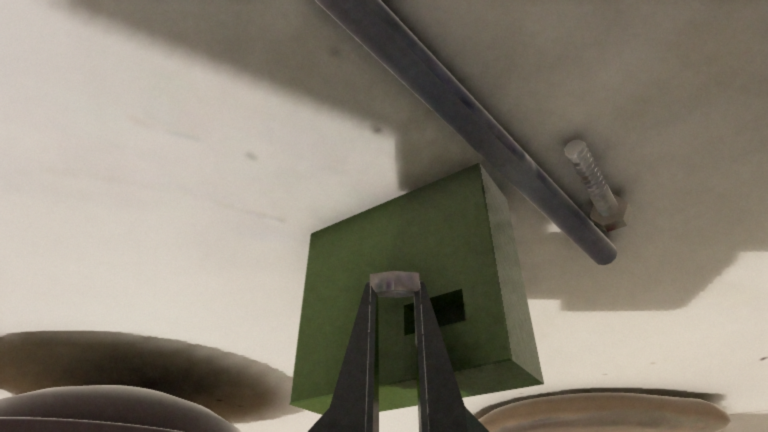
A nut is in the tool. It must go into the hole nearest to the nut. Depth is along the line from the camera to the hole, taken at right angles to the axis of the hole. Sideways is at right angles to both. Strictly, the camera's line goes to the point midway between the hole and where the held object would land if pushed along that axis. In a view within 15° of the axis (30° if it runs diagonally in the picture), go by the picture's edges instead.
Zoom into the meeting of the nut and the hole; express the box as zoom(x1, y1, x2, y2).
zoom(380, 240, 500, 360)
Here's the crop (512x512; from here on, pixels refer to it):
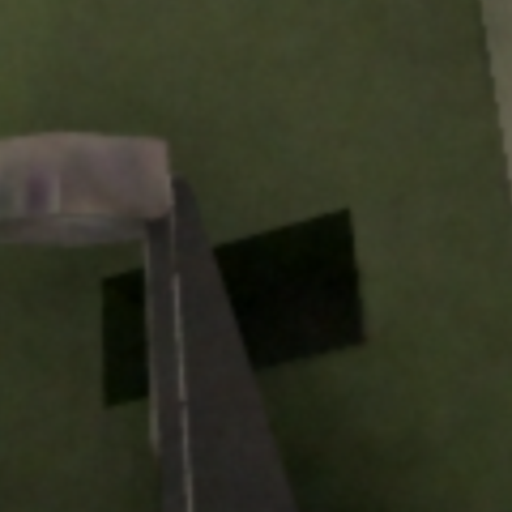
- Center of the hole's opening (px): [225, 309]
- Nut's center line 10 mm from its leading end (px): [15, 180]
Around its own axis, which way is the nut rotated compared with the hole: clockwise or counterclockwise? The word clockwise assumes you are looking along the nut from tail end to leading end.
Clockwise
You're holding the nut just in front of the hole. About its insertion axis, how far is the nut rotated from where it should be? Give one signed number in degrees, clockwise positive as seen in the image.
+10°
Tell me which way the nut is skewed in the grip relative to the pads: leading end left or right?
Right
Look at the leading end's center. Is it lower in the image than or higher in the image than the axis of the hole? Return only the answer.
Higher
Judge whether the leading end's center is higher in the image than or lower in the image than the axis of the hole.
Higher
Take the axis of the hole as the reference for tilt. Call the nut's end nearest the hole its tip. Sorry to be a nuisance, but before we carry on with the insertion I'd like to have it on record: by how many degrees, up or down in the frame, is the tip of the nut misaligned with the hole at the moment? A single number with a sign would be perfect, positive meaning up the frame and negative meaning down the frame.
+12°
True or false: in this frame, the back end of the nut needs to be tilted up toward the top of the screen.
True
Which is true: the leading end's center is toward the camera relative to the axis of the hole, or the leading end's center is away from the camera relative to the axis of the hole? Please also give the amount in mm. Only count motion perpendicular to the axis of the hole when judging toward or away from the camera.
2.6 mm away
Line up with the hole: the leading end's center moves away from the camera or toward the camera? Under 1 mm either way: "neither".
Toward
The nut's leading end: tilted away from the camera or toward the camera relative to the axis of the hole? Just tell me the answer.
Away
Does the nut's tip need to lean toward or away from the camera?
It needs to lean toward the camera.
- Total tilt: 16°
